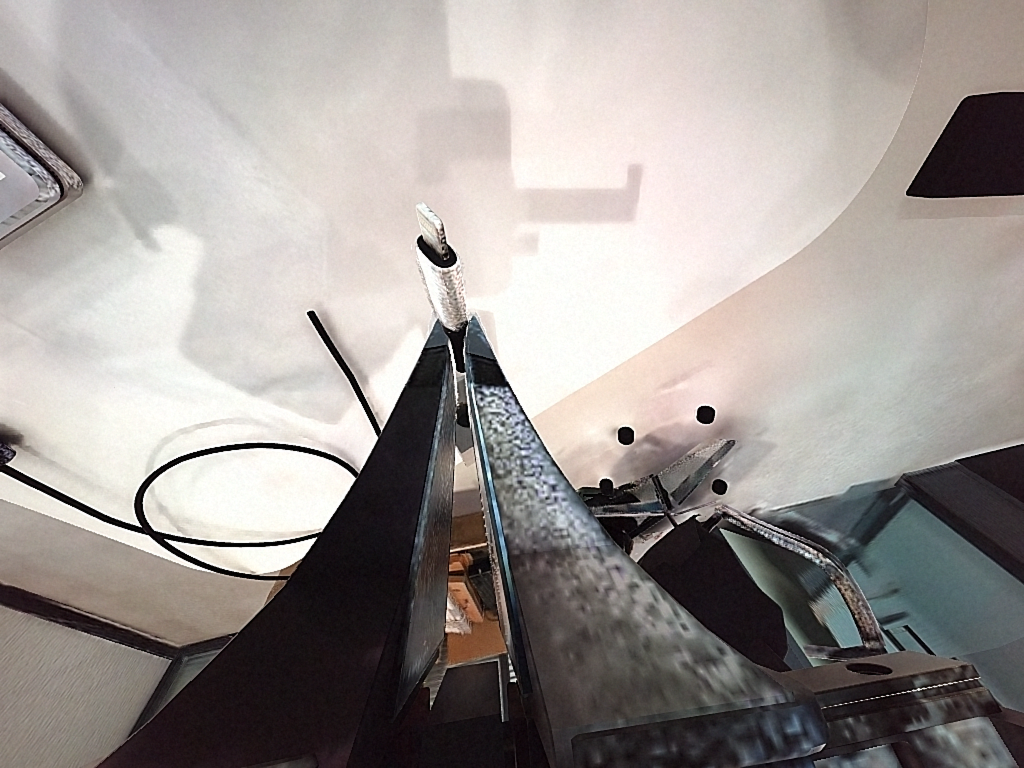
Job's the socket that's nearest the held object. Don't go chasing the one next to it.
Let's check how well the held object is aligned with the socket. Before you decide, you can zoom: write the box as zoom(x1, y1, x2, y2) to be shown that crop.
zoom(400, 260, 570, 430)
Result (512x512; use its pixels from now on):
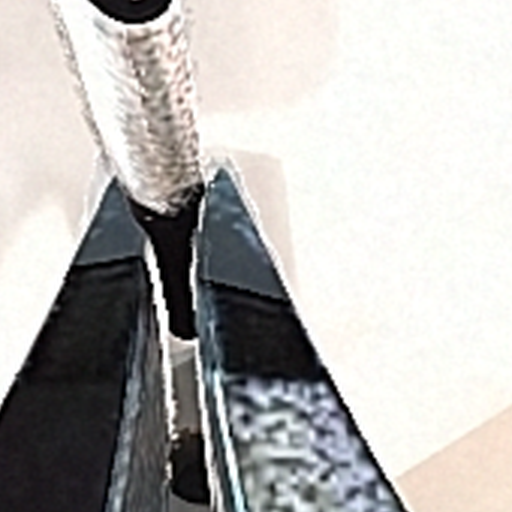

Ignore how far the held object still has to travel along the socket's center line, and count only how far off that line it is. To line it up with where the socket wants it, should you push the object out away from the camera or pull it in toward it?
Pull in

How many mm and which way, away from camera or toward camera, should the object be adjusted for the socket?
4.6 mm toward the camera.

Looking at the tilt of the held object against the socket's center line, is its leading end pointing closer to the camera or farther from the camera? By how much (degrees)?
closer, 1°

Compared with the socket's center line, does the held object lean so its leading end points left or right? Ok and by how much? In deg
0°

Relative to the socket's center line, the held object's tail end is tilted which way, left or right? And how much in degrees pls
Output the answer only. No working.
0°

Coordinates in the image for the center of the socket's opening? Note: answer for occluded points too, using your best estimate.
(202, 463)

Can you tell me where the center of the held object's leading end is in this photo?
(189, 322)

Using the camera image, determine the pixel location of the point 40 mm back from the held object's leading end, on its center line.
(121, 17)

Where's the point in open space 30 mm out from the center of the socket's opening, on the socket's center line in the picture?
(175, 357)

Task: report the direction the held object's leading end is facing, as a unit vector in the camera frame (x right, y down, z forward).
[-0.03, 0.43, 0.90]

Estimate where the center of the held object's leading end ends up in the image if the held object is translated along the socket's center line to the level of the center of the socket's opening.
(211, 426)

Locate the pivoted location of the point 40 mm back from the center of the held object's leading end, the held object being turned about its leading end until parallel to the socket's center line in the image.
(125, 21)
